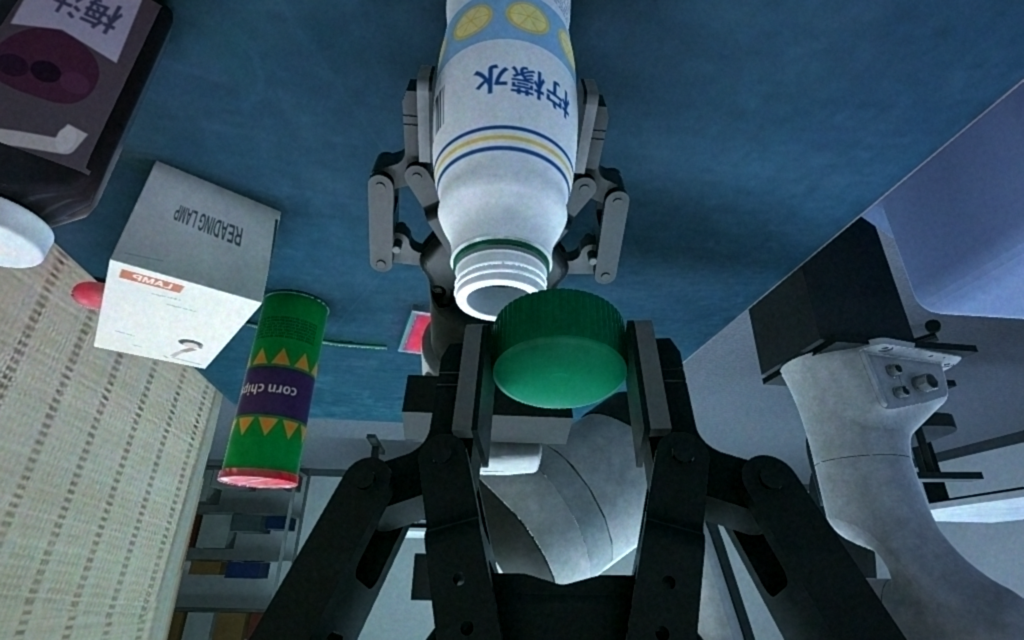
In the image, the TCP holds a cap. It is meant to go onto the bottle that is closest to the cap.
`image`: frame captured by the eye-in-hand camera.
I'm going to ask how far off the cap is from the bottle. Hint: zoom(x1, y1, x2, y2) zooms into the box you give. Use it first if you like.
zoom(420, 60, 850, 490)
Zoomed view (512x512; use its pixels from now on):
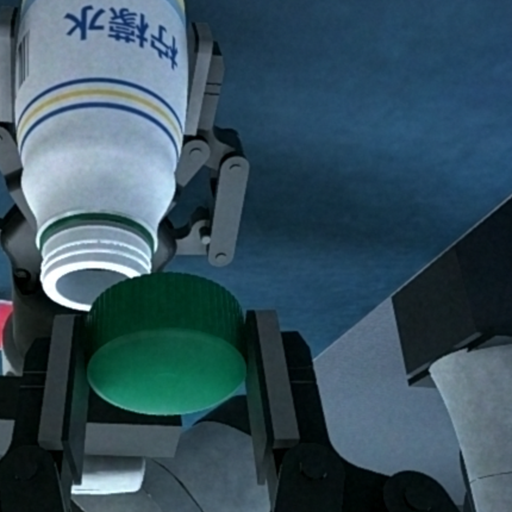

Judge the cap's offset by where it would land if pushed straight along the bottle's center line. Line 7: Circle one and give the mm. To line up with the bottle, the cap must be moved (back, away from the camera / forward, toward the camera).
Back, away from the camera, 23.6 mm

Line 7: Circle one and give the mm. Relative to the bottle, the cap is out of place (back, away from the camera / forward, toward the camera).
Forward, toward the camera, 23.6 mm

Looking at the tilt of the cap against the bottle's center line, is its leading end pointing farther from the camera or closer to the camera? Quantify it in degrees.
13° farther
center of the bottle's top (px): (95, 288)
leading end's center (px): (164, 323)
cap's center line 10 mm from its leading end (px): (165, 354)
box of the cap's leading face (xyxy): [86, 271, 243, 367]
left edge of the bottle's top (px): (41, 288)
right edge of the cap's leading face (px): (243, 324)
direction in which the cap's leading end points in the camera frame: [0.03, -0.78, 0.63]
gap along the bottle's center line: 23.3 mm
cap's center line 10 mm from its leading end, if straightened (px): (165, 358)
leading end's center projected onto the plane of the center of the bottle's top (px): (162, 249)
